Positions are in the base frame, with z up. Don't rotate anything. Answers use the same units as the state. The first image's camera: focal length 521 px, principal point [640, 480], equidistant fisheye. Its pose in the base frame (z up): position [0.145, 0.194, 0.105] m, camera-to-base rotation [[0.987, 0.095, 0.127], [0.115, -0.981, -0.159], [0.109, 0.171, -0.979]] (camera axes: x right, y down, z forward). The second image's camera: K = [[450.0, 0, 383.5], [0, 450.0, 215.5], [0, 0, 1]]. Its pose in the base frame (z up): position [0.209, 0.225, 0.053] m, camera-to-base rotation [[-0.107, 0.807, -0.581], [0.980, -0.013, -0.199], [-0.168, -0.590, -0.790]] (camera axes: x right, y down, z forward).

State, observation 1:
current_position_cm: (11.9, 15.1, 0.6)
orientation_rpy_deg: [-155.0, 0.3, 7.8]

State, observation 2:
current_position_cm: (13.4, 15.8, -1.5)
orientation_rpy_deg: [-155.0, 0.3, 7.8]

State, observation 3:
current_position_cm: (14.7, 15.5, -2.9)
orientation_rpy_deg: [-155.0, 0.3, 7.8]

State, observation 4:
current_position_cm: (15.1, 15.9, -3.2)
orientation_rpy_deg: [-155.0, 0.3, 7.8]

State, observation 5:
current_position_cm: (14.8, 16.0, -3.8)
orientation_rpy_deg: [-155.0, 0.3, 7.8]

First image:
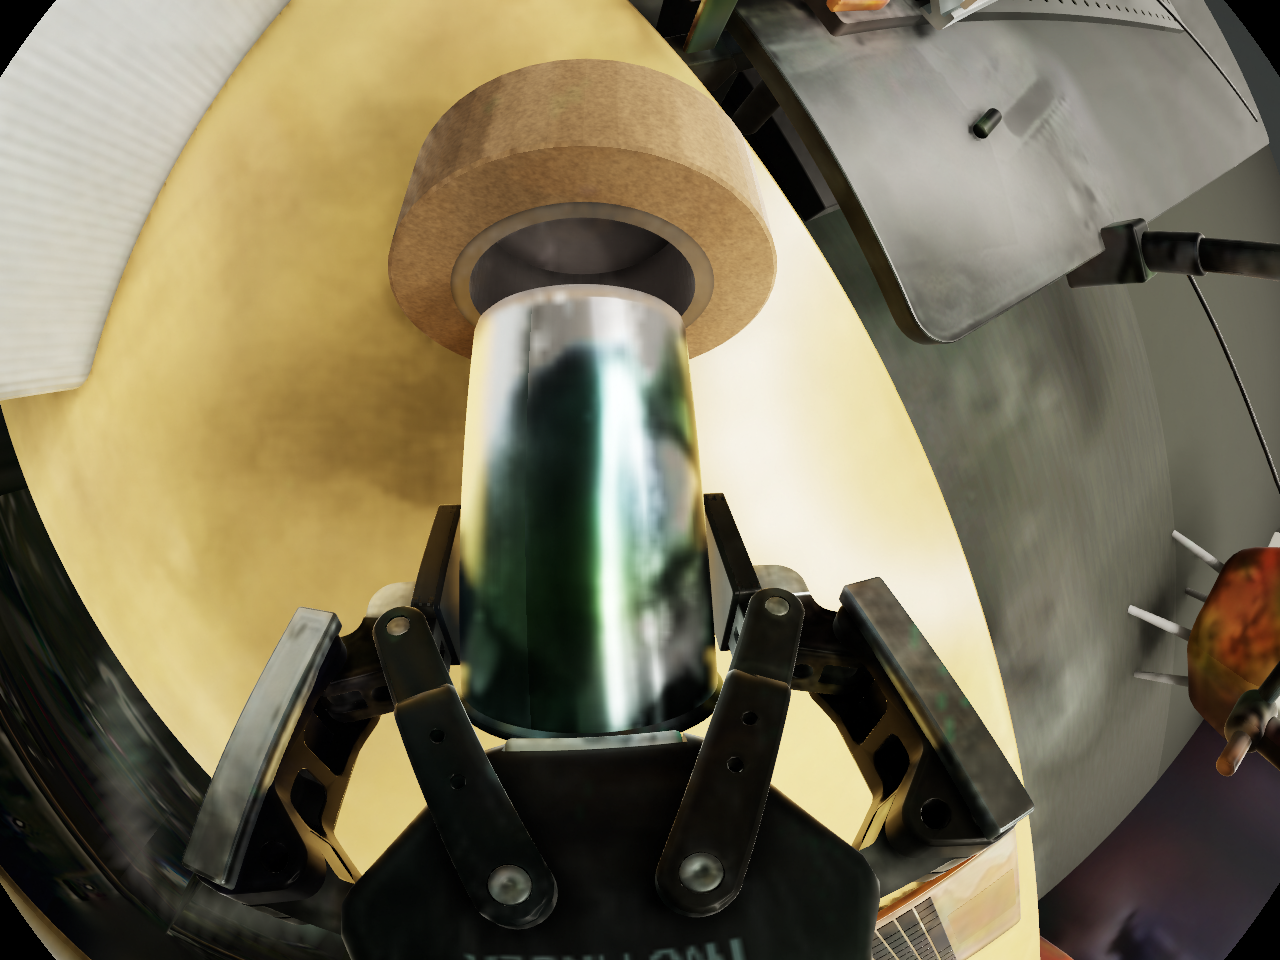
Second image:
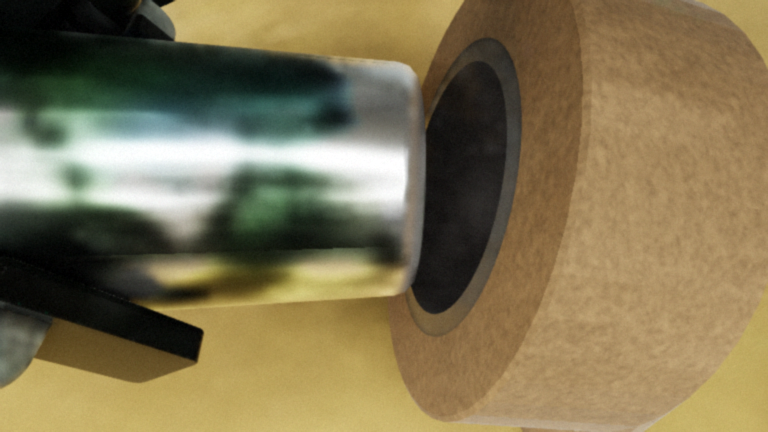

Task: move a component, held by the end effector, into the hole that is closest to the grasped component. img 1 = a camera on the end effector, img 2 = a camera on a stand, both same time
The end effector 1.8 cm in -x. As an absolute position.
(13.0, 16.0, -3.8)
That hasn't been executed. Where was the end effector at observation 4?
(15.1, 15.9, -3.2)
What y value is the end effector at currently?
16.0
